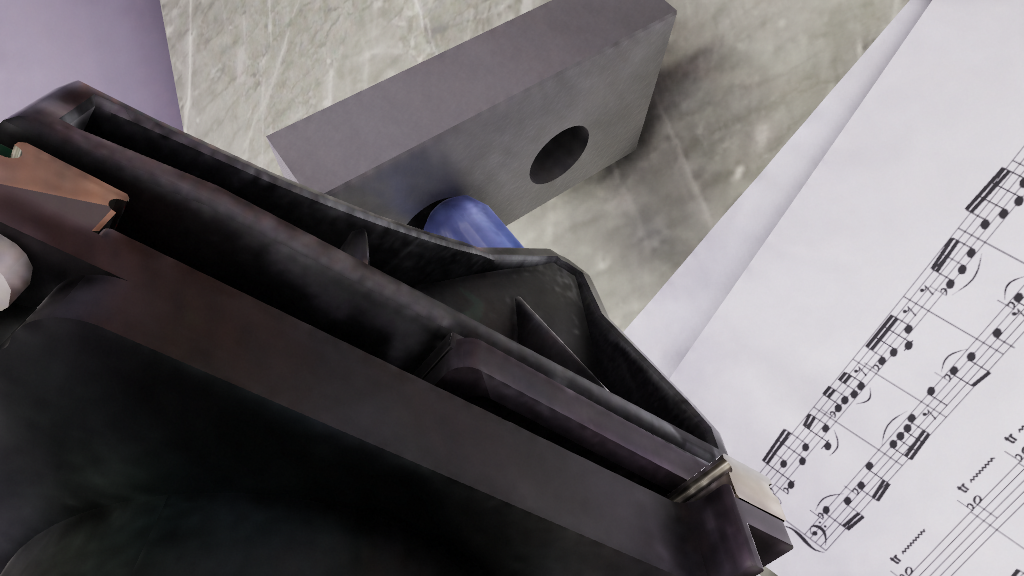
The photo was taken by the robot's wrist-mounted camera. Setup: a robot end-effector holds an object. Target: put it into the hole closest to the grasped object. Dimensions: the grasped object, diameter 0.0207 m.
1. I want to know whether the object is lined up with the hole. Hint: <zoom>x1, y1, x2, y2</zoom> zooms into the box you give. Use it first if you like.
<zoom>380, 100, 530, 250</zoom>
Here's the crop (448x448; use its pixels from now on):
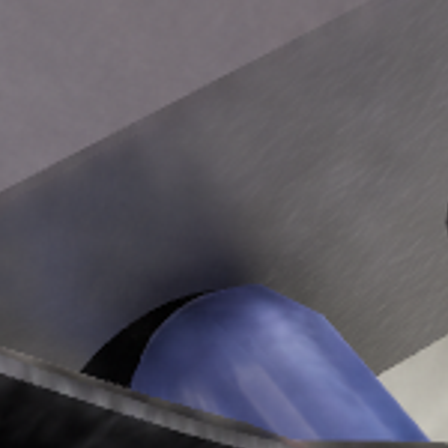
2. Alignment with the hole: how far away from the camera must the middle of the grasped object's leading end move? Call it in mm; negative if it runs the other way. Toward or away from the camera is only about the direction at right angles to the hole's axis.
+4.7
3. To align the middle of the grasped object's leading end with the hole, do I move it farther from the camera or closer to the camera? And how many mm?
Farther, 4.7 mm
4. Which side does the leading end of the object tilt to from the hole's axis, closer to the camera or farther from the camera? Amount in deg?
Closer, 5.1°
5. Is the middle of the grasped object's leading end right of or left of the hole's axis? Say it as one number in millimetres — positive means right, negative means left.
+4.9
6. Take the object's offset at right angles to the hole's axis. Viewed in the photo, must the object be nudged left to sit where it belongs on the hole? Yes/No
Yes
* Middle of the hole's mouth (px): (160, 380)
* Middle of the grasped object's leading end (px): (189, 332)
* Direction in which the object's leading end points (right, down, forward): [-0.62, -0.74, 0.28]
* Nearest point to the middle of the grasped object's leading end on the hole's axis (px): (163, 384)
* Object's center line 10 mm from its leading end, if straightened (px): (249, 408)
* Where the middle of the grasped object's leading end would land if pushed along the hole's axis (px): (185, 328)
